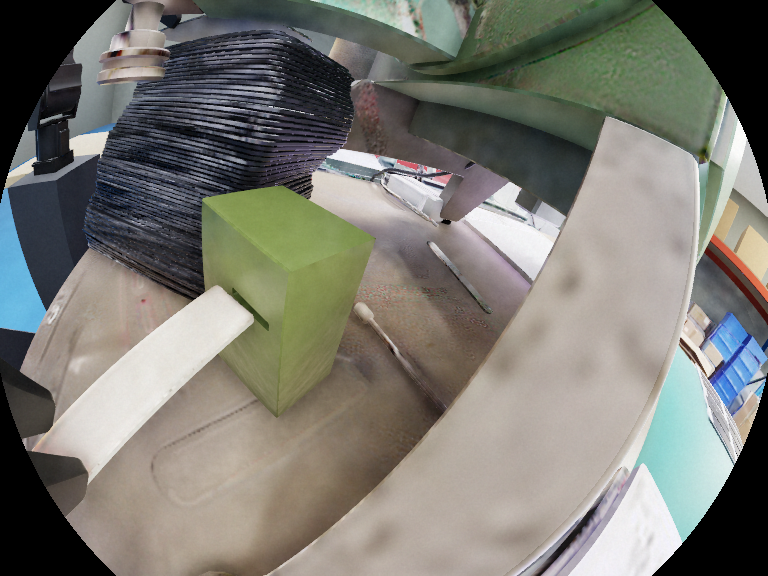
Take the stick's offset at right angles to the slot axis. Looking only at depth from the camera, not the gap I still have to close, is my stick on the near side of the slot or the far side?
It's on the far side.

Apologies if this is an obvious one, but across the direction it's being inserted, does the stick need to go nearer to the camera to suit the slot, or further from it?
nearer

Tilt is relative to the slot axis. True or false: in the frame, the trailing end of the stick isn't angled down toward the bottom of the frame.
False

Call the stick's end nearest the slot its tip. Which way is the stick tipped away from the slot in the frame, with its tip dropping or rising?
rising

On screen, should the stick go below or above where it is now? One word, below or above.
below

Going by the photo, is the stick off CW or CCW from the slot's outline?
It's off 3° CW.

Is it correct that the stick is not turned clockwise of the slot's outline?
No

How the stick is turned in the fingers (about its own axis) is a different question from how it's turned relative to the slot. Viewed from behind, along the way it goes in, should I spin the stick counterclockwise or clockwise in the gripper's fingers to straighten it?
counterclockwise

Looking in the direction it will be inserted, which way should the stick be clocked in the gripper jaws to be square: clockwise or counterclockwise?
Counterclockwise

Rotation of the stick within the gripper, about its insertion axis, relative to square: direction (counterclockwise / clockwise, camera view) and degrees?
clockwise, 4°
